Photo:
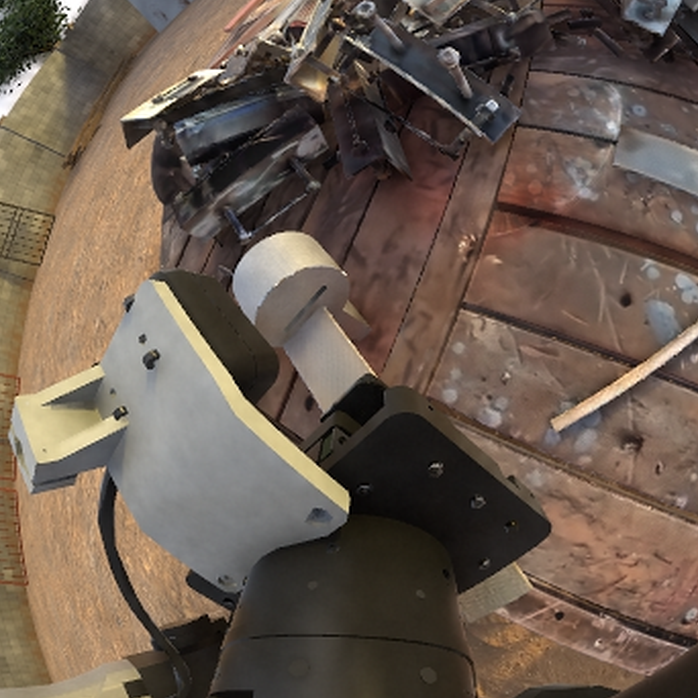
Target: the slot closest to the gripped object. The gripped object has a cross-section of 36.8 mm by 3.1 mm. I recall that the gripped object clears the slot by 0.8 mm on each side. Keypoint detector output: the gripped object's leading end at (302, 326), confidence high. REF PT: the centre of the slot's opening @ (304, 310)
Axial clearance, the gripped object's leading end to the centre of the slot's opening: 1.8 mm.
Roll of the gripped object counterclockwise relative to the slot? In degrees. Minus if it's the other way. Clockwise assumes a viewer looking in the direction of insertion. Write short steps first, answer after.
Across its leading end, its midline runs from (283, 346) to (322, 305)
Matched to the slot, that would run from (284, 346) to (322, 305)
So it's rolled about 1° clockwise
Answer: -1
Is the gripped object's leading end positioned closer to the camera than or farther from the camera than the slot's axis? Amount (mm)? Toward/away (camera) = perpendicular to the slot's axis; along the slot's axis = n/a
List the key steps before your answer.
Leading end at (302, 326), slot at (304, 310)
Gap along the axis ≈ 1.8 mm
Pushed straight in, it lands at (301, 324)
Its miss has a component of 10.2 px farther from the camera
Scale that way ≈ 1.0 px/mm
Offset = 10.2 / 1.0 = 10.2 mm
Answer: 10.2 mm farther
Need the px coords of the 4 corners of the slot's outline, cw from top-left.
(323, 284), (328, 287), (286, 333), (281, 332)
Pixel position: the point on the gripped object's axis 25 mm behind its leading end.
(323, 357)
